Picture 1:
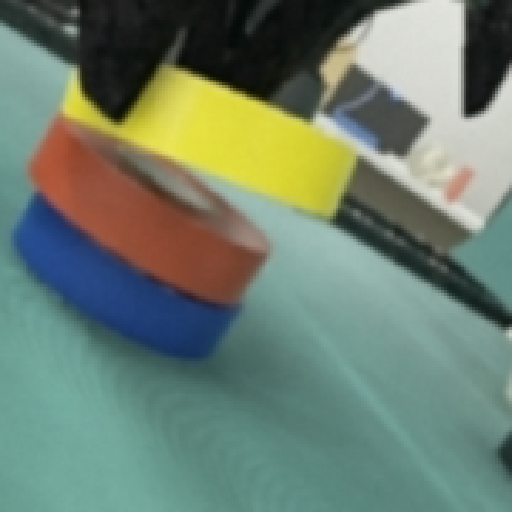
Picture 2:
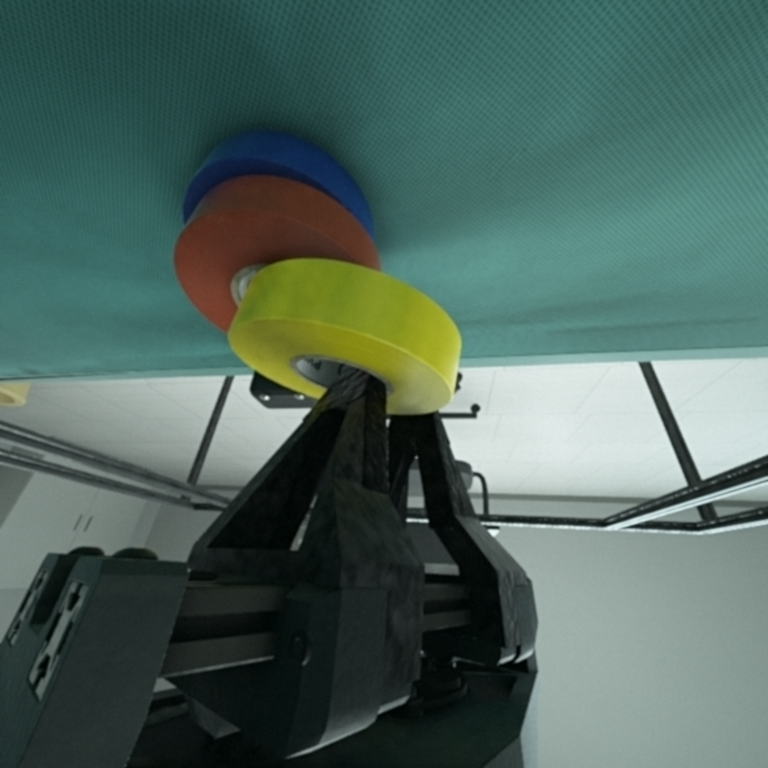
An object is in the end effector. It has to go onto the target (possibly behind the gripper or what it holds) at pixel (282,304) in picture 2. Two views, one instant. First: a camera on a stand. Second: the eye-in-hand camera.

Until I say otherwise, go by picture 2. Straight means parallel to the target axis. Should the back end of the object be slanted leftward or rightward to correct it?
It should be slanted rightward.
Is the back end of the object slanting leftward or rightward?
It slants leftward.
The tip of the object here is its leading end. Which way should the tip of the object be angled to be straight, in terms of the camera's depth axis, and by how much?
Away from the camera, 13°
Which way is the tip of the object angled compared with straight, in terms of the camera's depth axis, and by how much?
Toward the camera, 13°
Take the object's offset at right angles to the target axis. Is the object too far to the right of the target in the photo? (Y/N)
Y
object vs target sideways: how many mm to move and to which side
28.4 mm, left
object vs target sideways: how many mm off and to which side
28.4 mm, right
